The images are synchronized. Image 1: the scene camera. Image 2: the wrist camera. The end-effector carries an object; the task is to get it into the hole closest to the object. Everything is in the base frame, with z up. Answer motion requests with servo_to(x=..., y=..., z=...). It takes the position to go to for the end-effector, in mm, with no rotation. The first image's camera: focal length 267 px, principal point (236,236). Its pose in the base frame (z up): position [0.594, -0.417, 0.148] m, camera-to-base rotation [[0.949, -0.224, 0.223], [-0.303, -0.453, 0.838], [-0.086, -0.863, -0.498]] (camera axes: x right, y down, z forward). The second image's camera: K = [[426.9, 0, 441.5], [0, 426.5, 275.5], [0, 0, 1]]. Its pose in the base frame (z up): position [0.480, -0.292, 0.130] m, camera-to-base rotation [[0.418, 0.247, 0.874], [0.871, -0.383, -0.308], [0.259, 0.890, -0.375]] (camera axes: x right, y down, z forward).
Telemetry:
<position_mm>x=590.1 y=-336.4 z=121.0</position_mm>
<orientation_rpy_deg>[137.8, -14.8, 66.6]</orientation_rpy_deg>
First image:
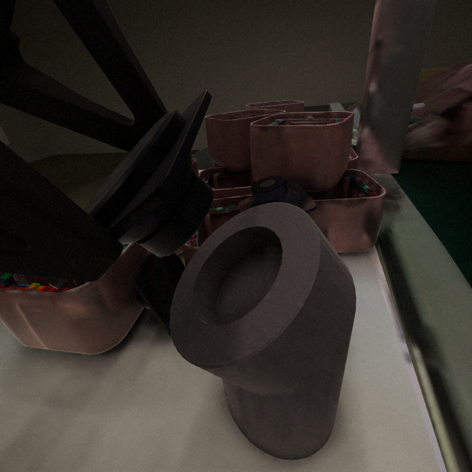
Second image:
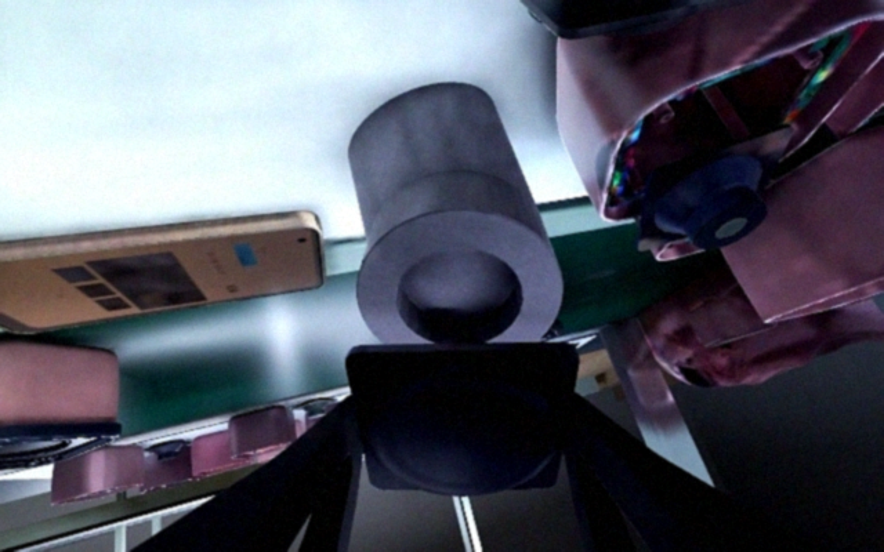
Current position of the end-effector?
x=590.1 y=-336.4 z=121.0
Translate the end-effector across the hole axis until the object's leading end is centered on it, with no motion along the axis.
servo_to(x=588.1, y=-335.0, z=119.6)
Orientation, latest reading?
[137.8, -14.8, 66.6]
